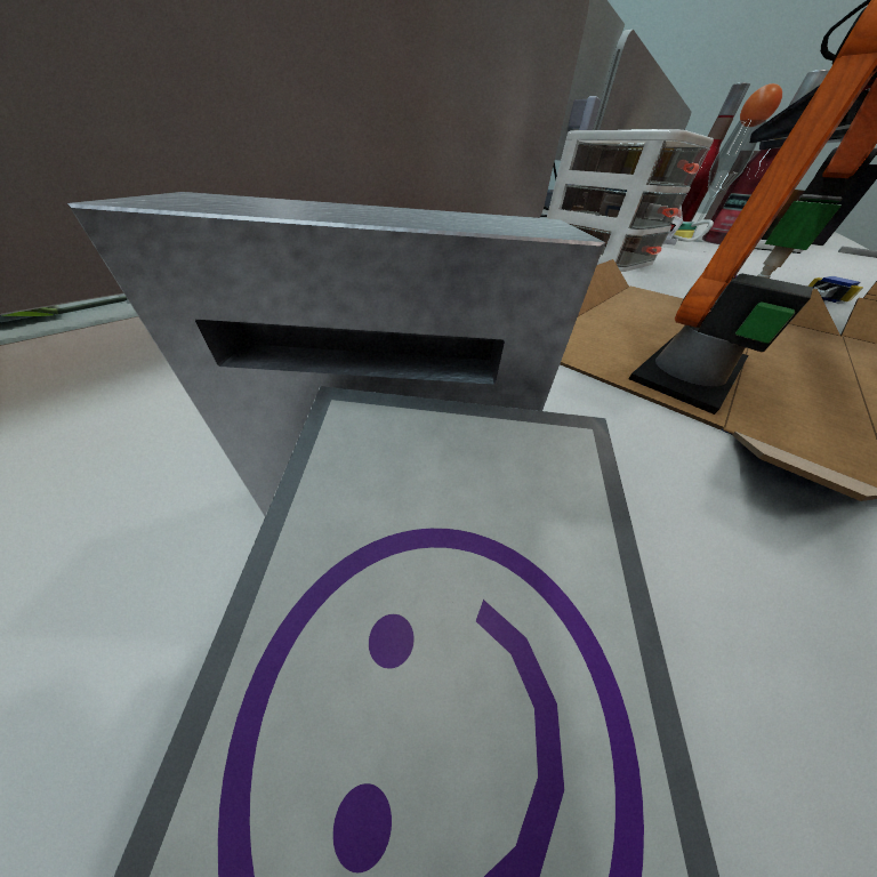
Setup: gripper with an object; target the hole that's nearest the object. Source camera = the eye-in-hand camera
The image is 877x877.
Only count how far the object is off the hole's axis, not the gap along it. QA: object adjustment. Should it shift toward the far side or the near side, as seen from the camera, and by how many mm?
Near side, 5 mm

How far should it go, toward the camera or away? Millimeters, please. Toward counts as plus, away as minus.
+5 mm

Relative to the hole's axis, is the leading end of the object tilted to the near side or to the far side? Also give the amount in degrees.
near side, 15°

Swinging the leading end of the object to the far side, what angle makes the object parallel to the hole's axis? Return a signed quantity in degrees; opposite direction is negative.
15

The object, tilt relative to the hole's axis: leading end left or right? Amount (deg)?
right, 1°

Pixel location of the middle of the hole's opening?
[354, 353]

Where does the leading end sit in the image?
[460, 412]

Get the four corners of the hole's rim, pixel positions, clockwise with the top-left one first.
[194, 319], [505, 339], [495, 384], [218, 366]

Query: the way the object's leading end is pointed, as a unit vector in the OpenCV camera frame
[0.10, -0.84, 0.53]

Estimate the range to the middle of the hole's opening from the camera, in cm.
6.8 cm

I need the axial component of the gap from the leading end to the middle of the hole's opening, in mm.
7 mm

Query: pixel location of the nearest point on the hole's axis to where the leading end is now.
[346, 369]

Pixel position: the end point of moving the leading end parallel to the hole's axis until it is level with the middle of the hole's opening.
[459, 395]
